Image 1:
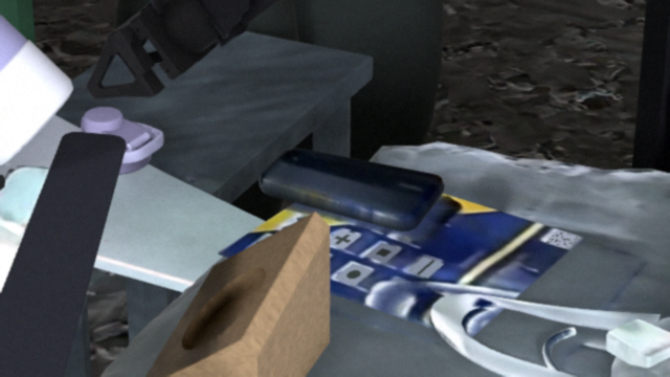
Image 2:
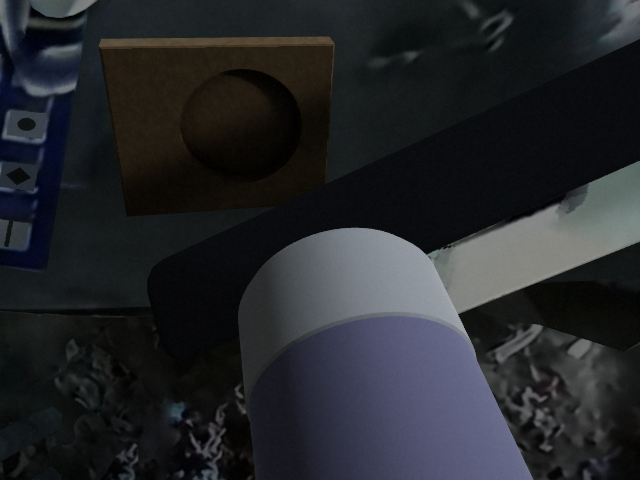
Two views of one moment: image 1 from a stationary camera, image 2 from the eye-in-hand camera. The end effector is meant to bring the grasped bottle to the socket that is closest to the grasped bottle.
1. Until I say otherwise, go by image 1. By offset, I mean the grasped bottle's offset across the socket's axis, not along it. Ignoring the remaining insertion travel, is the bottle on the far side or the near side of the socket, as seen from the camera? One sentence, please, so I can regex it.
It is on the near side.
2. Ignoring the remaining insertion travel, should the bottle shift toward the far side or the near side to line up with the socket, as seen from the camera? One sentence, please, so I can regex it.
It should shift toward the far side.
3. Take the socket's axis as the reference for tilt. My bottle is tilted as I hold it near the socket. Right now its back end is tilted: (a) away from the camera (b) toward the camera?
a
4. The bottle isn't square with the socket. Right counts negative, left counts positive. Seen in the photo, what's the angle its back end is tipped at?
3°
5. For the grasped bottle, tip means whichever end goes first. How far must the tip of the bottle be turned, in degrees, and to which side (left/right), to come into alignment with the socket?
3 degrees, left
